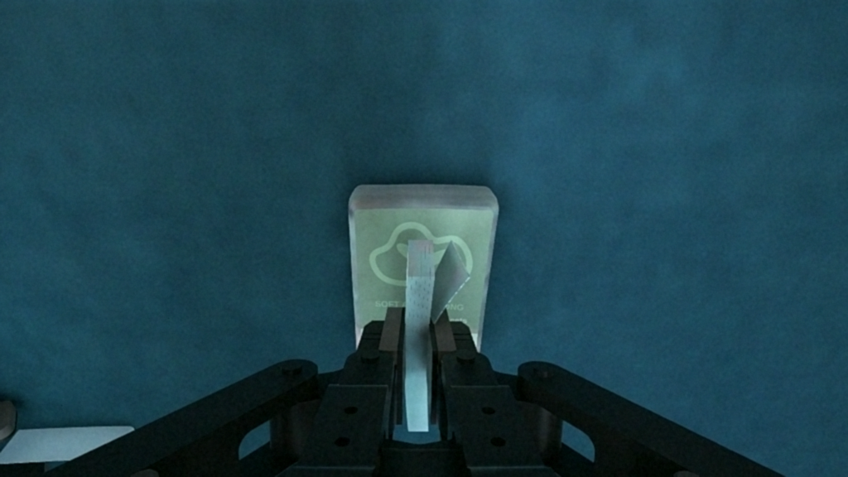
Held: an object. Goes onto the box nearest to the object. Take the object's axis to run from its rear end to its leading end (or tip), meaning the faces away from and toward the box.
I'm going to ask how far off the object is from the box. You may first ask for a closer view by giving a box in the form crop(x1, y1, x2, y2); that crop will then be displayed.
crop(250, 90, 590, 430)
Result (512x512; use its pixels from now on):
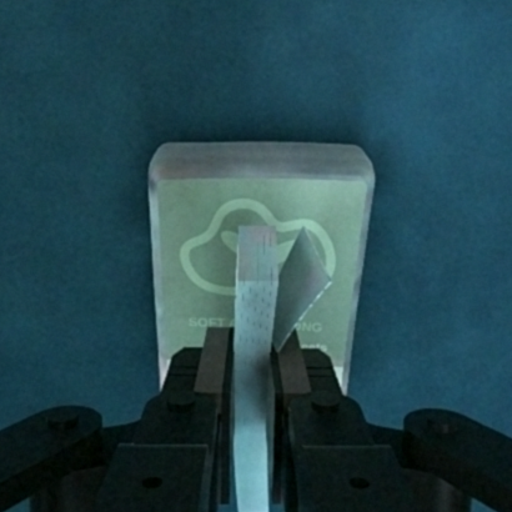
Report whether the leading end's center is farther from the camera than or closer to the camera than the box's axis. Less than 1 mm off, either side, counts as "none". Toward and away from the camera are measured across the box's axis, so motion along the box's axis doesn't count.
Farther
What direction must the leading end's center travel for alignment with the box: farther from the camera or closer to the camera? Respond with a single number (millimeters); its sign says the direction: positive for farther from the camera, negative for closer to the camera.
-2.3
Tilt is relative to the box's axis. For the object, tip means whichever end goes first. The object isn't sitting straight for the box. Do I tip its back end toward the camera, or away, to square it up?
Toward
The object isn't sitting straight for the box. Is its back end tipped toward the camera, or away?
Away
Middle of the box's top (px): (258, 306)
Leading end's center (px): (260, 352)
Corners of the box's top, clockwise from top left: (154, 176), (368, 179), (342, 411), (167, 410)
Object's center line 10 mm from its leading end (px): (260, 383)
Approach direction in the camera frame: [-0.02, -0.49, 0.87]
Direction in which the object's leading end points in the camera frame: [-0.02, -0.56, 0.83]
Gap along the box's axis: 15.6 mm
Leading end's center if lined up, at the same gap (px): (259, 345)
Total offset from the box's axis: 2.3 mm
